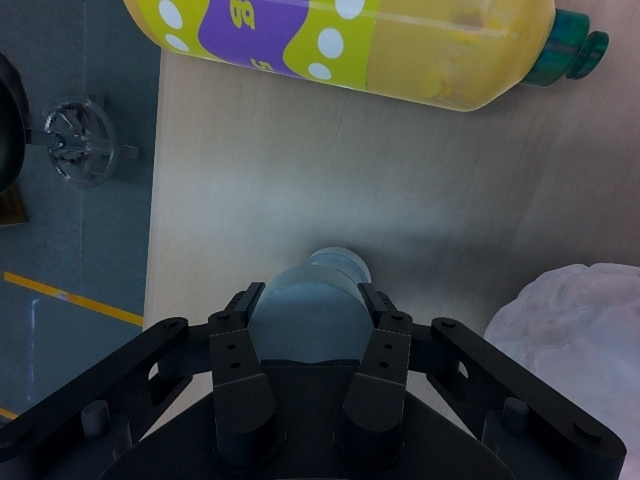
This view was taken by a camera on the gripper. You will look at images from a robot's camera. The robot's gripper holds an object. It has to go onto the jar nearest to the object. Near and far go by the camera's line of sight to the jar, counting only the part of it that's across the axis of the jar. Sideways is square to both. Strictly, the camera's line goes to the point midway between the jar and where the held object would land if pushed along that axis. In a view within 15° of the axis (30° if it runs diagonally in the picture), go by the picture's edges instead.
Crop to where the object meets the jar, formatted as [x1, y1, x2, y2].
[170, 170, 400, 400]
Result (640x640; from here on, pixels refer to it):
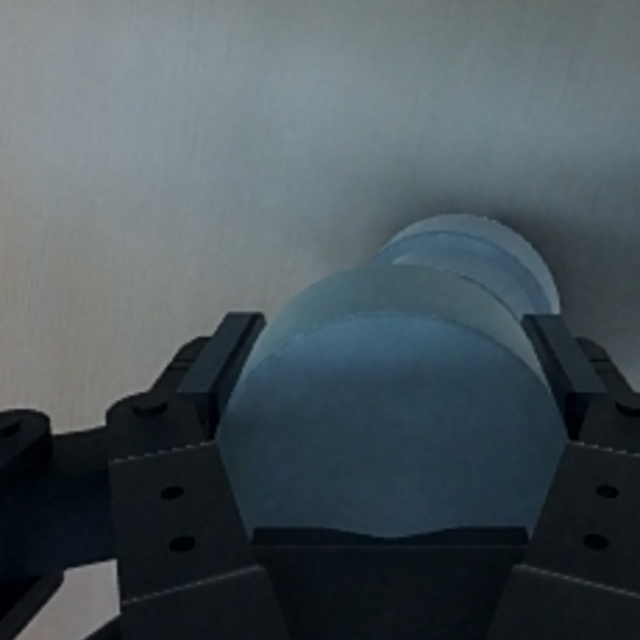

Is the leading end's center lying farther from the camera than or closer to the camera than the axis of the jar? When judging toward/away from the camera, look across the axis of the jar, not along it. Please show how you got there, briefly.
Leading end at (393, 408), jar at (431, 365)
Gap along the axis ≈ 32.3 mm
Pushed straight on, it lands at (430, 341)
Its miss has a component of 21.3 px closer to the camera
Scale that way ≈ 4.26 px/mm
Offset = 21.3 / 4.26 = 5.0 mm
=> Closer

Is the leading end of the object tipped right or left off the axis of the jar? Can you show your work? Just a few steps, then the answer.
Leading end at (393, 408)
20 mm back along its center line: (392, 472)
If it were straight, that would be at (360, 467)
The difference has a component of 30.9 px right
At about 6.7 px/mm, that's 30.9 / 6.7 = 4.6 mm
Its back end leans asin(4.6 / 20) = 13° that way, so its leading end points left
=> Left

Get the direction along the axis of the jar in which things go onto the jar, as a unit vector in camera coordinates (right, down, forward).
[0.22, -0.18, 0.96]

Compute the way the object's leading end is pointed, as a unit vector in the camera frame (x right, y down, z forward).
[-0.02, -0.21, 0.98]
